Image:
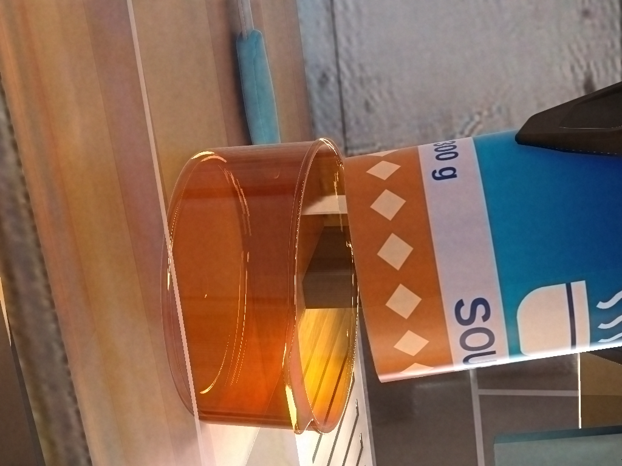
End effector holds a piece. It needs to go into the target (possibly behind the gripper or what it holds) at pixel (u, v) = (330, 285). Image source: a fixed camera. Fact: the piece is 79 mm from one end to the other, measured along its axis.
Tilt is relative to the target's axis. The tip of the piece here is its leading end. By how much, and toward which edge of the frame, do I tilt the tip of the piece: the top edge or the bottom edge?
9° toward the top edge
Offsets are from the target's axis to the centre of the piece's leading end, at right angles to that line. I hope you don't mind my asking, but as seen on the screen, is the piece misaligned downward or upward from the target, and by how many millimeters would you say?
Upward, 4.4 mm
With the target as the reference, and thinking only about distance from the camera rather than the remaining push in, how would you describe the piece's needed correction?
Closer to the camera
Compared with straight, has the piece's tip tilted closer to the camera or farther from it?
Closer to the camera.
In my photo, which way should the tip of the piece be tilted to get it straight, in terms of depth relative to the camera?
Away from the camera
